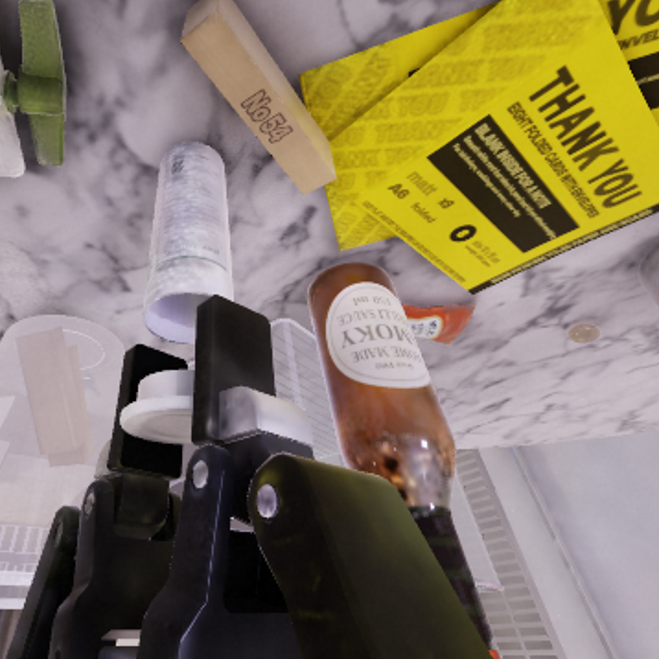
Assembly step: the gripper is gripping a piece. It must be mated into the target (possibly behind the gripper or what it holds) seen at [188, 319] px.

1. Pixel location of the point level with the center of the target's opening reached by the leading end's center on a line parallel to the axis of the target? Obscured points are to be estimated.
[188, 318]
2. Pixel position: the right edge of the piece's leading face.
[235, 389]
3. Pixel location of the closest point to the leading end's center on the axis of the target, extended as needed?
[186, 389]
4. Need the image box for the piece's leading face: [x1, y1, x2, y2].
[138, 369, 235, 404]
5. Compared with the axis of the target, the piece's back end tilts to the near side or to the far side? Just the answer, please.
Far side
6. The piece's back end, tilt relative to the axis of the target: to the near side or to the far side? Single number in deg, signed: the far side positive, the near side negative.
6
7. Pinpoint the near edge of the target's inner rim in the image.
[189, 292]
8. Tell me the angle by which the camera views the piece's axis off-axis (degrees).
70 deg
